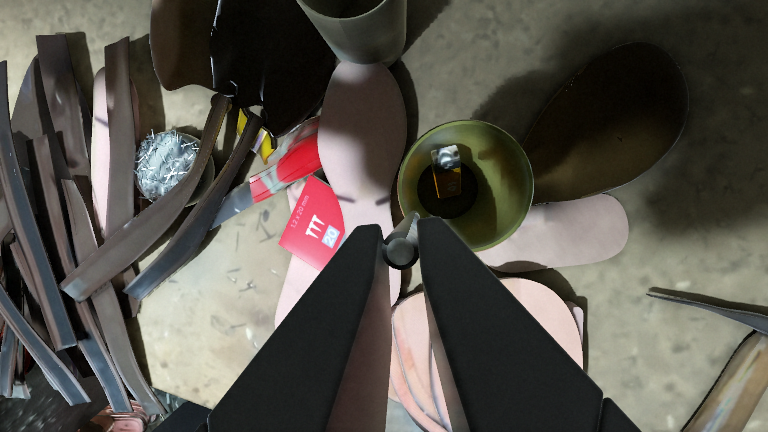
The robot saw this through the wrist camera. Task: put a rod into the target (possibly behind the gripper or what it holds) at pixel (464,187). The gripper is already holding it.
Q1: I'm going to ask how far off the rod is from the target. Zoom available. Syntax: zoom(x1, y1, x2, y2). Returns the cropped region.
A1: zoom(250, 22, 660, 432)
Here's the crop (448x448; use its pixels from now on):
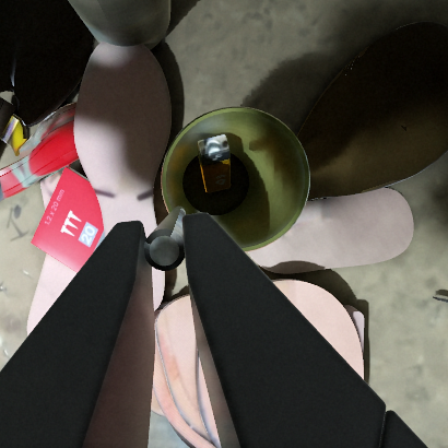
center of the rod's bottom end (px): (179, 212)
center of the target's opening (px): (234, 180)
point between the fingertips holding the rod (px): (170, 230)
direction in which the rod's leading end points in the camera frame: [0.10, -0.04, 0.99]
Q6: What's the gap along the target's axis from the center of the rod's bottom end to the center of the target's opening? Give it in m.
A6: Unclear when looking along the axis: probably 0.000 to 0.017 m. A look from the side would settle it.
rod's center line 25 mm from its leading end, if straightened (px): (178, 216)
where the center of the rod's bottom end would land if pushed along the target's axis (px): (179, 210)
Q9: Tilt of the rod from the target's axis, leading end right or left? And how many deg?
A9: 0°
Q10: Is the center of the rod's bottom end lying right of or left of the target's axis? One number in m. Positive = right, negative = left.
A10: -0.028
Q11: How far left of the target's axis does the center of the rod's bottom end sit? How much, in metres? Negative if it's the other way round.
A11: 0.028
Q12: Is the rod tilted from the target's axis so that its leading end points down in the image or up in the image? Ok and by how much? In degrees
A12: 1° down
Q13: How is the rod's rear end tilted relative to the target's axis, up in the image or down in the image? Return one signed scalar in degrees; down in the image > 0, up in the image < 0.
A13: -1
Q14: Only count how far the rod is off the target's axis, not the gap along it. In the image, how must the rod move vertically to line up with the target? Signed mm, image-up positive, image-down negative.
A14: +15 mm
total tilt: 1°
